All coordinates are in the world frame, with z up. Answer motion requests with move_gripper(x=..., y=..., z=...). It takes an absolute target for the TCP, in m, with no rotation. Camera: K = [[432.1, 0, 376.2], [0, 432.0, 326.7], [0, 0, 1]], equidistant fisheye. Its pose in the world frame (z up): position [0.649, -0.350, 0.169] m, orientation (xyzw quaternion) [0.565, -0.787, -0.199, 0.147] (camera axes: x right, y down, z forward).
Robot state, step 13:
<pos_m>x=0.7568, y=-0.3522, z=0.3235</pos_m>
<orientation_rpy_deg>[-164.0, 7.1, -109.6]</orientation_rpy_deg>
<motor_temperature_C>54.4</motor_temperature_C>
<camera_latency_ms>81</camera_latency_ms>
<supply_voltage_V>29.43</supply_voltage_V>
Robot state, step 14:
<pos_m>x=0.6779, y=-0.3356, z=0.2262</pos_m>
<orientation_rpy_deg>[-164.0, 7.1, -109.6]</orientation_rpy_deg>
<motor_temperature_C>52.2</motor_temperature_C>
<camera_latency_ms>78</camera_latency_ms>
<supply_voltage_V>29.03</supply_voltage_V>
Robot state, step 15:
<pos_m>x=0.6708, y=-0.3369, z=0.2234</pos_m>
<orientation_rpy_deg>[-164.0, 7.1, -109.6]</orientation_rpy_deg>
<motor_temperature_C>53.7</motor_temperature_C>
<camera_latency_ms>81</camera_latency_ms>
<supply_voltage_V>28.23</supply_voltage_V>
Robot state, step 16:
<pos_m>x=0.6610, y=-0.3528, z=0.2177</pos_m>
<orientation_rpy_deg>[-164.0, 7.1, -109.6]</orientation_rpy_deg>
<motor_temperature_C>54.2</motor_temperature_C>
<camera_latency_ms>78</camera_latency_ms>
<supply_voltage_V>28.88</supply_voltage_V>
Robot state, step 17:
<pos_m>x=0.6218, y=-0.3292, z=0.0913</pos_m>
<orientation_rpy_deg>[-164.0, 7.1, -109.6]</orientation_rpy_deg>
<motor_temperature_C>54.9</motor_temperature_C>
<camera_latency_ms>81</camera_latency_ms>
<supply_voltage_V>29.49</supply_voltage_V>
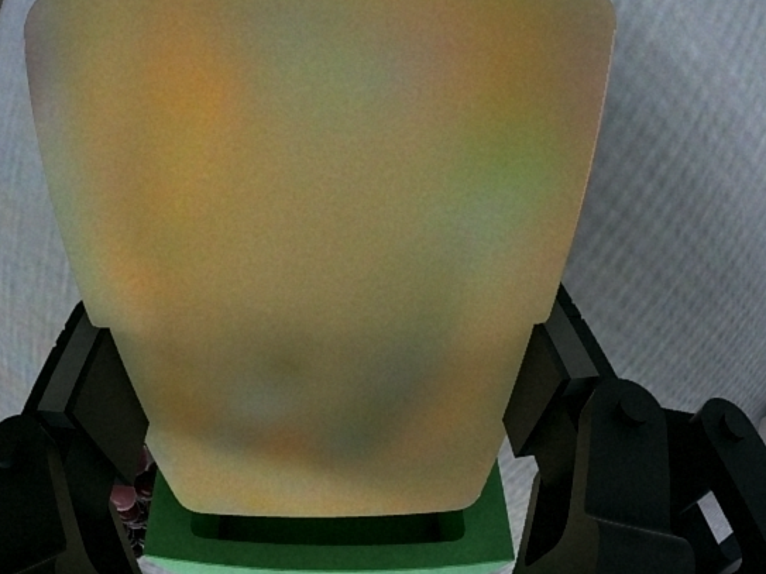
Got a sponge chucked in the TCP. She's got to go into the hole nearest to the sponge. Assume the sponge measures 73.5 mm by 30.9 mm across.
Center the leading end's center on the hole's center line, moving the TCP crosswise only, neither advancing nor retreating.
move_gripper(x=0.6213, y=-0.3289, z=0.0930)
